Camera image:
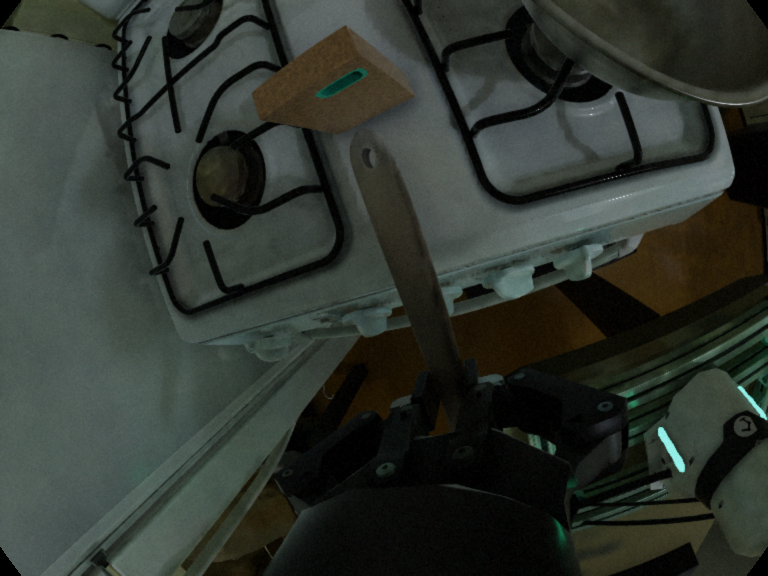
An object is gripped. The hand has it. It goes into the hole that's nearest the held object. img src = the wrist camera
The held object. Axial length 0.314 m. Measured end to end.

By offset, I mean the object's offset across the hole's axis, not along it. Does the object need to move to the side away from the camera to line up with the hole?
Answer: No

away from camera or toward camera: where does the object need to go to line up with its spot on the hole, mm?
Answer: toward camera, 5.0 mm
